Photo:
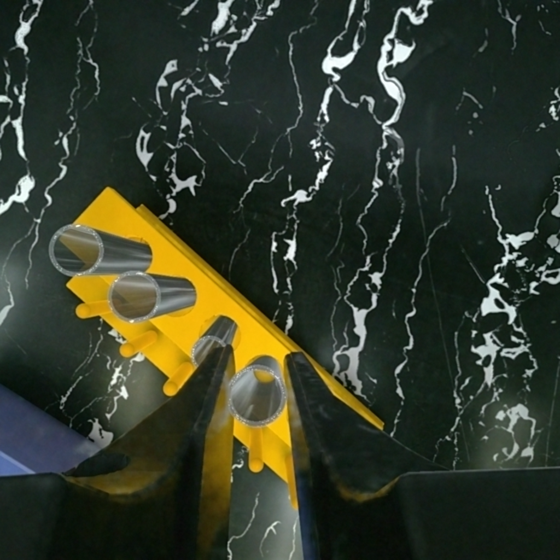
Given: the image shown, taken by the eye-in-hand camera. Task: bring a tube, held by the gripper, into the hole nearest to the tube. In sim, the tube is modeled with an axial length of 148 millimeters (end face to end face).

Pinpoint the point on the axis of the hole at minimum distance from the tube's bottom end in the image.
(263, 375)

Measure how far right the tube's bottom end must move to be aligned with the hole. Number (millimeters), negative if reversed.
-1.3

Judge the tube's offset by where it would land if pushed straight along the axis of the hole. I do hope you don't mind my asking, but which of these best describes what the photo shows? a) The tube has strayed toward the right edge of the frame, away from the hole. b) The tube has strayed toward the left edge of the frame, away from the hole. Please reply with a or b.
a

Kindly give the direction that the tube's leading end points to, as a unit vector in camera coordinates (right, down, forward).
[-0.01, 0.13, 0.99]

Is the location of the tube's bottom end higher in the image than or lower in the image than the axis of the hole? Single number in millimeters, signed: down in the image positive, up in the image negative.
-3.3

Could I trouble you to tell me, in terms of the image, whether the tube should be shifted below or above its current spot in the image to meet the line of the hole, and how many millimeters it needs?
Below, 3.3 mm

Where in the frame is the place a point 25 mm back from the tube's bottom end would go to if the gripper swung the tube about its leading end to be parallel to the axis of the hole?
(267, 378)

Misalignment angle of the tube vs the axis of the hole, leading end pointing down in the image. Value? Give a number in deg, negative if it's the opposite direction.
+7

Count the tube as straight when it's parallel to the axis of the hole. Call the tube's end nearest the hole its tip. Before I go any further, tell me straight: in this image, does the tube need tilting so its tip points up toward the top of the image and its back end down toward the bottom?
Yes

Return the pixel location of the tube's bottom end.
(266, 369)

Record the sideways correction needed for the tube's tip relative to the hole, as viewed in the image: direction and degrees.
Left, 2°

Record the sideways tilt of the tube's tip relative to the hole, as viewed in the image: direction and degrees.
Right, 2°

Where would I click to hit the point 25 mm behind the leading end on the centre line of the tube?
(265, 371)

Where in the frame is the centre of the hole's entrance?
(263, 374)
